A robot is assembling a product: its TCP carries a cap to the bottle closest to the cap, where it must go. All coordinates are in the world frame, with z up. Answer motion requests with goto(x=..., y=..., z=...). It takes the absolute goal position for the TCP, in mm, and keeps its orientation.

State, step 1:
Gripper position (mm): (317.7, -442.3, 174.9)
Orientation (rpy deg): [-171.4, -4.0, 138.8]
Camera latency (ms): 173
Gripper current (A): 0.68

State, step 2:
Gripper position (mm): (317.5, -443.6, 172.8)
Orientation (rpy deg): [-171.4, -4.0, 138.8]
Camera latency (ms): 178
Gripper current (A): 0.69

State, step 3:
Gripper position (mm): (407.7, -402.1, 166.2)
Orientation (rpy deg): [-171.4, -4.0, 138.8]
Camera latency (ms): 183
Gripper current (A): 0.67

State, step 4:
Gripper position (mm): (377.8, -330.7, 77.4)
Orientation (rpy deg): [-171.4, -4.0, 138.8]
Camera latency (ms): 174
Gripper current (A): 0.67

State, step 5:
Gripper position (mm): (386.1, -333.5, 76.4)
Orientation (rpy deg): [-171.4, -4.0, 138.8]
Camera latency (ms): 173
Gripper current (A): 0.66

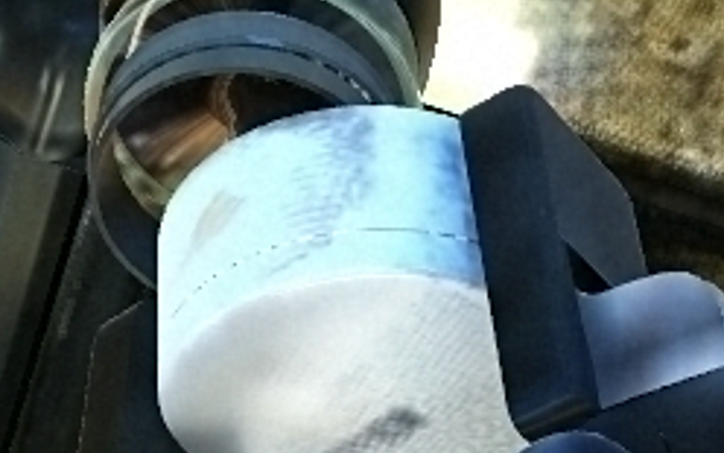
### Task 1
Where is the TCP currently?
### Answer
(386.1, -333.5, 76.4)
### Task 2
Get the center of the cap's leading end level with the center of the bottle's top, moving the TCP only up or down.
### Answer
goto(x=386.1, y=-333.5, z=68.8)
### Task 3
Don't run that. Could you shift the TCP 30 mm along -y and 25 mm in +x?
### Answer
goto(x=411.1, y=-363.5, z=76.4)
